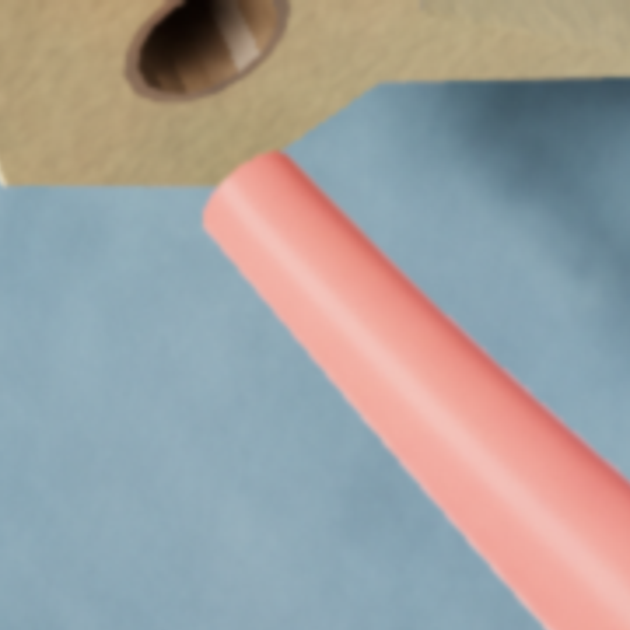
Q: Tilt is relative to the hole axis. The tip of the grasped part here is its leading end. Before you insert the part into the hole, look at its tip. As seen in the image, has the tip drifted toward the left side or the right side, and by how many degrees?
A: The left side, 17 degrees
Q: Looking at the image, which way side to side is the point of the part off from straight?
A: Left
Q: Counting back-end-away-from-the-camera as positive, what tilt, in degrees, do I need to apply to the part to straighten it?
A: -5 degrees
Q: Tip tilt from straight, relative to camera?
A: 5° toward the camera.
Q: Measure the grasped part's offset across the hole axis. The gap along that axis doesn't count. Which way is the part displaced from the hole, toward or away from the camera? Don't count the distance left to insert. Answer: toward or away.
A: away
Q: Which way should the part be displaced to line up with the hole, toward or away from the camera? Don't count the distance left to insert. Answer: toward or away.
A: toward
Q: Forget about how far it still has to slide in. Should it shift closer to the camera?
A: Yes
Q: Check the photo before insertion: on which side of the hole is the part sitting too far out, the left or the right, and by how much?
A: The left, 2.0 mm
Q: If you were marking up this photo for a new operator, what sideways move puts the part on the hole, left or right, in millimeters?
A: Right, 2.0 mm
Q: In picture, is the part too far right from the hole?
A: No
